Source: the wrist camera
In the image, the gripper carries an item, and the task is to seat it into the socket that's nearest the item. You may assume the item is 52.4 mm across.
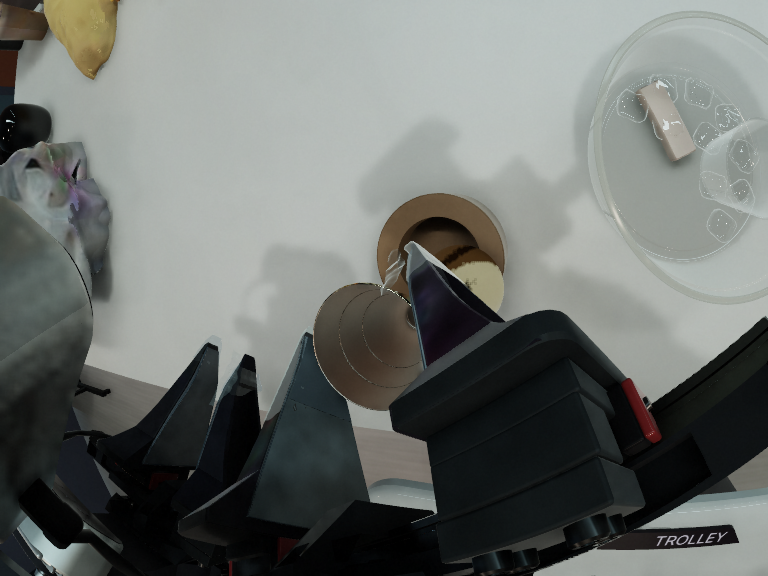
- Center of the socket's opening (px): (438, 259)
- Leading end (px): (461, 287)
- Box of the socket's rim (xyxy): [397, 216, 480, 301]
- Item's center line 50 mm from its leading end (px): (437, 303)
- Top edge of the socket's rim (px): (439, 216)
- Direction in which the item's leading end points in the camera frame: [0.42, -0.16, 0.89]
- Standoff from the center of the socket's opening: 3 mm
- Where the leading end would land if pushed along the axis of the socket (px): (462, 286)
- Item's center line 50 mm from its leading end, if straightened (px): (444, 310)

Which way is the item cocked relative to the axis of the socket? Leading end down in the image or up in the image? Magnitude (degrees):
Down, 4°

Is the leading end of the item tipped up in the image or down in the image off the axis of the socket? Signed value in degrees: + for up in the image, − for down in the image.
-4

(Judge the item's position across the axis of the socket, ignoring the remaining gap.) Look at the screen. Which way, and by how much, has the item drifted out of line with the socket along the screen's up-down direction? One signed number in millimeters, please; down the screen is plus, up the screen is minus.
+16 mm

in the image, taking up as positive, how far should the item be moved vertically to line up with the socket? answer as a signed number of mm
+16 mm

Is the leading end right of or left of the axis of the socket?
Right

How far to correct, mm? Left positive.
16 mm

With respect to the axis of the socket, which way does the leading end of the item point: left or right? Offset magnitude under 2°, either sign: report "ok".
Right
